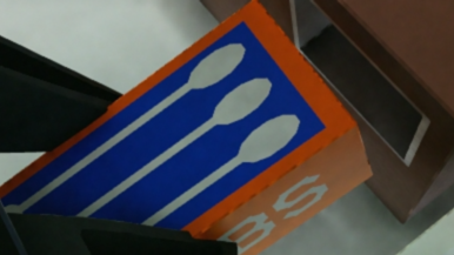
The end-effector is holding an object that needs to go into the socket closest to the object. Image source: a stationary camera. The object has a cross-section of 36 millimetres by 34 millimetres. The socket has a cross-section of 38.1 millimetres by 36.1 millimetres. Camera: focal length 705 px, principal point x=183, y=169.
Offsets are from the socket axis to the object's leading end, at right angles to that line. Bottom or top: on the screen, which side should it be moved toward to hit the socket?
bottom

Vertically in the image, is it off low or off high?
High

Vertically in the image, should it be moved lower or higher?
Lower

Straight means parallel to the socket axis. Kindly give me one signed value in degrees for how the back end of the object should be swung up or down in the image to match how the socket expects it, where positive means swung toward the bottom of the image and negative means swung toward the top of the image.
+4°

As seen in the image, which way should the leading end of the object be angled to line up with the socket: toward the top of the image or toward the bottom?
top

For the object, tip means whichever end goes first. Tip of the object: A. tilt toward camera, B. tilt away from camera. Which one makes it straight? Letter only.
B

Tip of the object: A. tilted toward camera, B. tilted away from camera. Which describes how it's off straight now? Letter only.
A

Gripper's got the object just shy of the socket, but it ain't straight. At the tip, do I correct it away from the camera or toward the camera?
Away

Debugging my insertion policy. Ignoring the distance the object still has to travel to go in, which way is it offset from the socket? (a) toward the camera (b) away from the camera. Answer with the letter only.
a

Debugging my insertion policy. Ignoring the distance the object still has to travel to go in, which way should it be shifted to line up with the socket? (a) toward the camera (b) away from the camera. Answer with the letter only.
b
